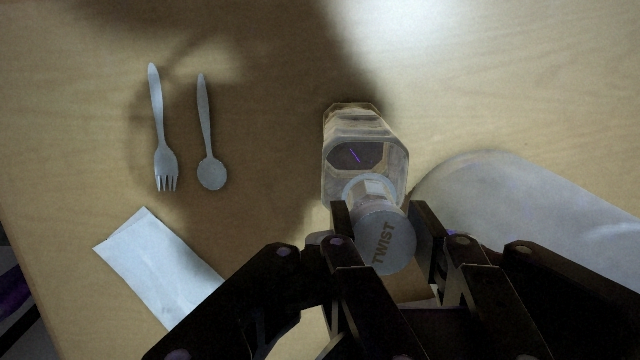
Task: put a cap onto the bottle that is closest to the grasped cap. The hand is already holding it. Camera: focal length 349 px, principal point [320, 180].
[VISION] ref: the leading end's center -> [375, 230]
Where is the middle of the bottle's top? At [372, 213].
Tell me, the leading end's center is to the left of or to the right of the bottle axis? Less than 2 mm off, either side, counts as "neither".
neither
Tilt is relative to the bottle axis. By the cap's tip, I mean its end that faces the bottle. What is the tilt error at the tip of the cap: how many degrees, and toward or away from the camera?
11° away from the camera
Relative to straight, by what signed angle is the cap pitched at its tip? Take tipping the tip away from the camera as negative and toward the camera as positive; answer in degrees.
-11°
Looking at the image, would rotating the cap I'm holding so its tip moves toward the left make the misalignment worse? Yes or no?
Yes
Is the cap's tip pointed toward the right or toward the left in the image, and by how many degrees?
Toward the left, 6°
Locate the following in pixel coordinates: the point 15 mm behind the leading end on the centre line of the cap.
[380, 239]
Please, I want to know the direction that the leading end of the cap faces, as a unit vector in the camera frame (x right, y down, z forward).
[-0.01, -0.14, 0.99]
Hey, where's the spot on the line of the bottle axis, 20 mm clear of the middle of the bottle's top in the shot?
[377, 232]
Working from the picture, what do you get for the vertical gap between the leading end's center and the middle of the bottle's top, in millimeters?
18.2 mm
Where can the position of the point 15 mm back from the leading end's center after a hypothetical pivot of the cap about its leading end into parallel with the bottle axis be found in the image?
[379, 246]
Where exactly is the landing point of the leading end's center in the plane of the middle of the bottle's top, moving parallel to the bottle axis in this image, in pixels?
[371, 213]
